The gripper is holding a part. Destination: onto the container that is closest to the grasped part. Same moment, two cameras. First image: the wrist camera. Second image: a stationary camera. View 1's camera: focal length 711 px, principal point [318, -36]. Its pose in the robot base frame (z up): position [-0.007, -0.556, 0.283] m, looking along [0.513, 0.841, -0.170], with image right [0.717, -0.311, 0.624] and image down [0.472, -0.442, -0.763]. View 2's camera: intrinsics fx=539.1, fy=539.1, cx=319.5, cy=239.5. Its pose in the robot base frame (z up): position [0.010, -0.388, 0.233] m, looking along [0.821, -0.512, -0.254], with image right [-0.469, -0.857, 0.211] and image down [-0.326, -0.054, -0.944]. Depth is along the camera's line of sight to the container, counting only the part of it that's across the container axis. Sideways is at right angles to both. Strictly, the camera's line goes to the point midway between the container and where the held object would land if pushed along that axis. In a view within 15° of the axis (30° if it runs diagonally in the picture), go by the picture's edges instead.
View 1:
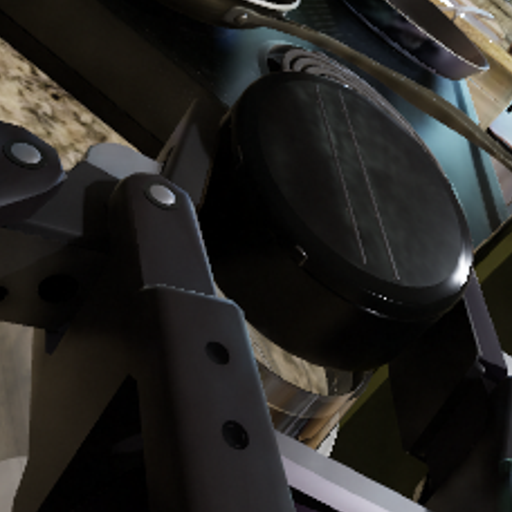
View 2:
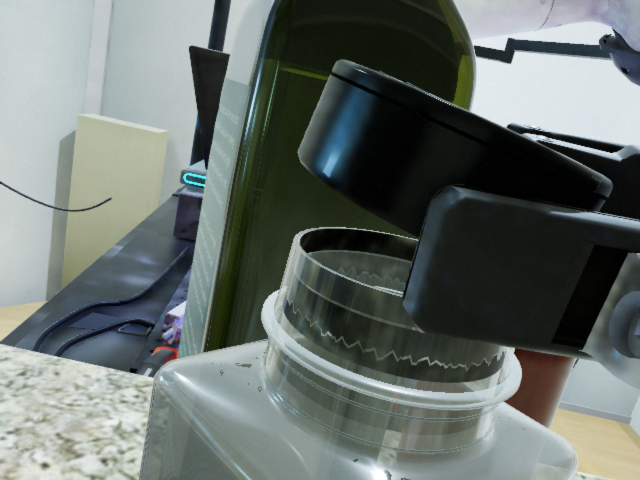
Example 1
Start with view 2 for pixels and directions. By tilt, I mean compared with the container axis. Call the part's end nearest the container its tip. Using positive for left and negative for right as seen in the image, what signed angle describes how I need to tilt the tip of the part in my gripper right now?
-12°

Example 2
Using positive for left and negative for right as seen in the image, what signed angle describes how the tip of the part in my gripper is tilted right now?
12°

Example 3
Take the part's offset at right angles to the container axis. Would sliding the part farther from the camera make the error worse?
No

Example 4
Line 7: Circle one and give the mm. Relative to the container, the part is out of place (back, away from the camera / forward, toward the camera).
Forward, toward the camera, 3 mm

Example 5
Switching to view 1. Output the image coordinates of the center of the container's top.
[283, 285]

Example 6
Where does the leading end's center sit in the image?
[305, 234]

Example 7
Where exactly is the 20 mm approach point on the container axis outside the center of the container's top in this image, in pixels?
[345, 216]

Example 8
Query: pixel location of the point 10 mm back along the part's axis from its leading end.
[334, 203]

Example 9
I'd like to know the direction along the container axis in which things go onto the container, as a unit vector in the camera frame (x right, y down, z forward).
[-0.62, 0.76, 0.17]

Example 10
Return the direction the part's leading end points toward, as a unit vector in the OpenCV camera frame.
[-0.56, 0.74, 0.36]

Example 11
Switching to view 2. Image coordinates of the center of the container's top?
[407, 260]

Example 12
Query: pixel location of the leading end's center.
[424, 209]

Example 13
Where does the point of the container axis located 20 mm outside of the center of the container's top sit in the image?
[433, 166]

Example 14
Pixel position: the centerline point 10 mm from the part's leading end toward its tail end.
[447, 163]

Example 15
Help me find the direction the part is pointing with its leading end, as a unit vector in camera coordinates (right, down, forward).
[-0.40, 0.87, 0.28]

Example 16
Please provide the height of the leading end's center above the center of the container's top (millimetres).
12

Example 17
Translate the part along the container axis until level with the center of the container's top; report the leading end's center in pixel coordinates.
[409, 264]

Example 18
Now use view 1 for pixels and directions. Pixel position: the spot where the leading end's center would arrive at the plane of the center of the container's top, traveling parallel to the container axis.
[269, 274]
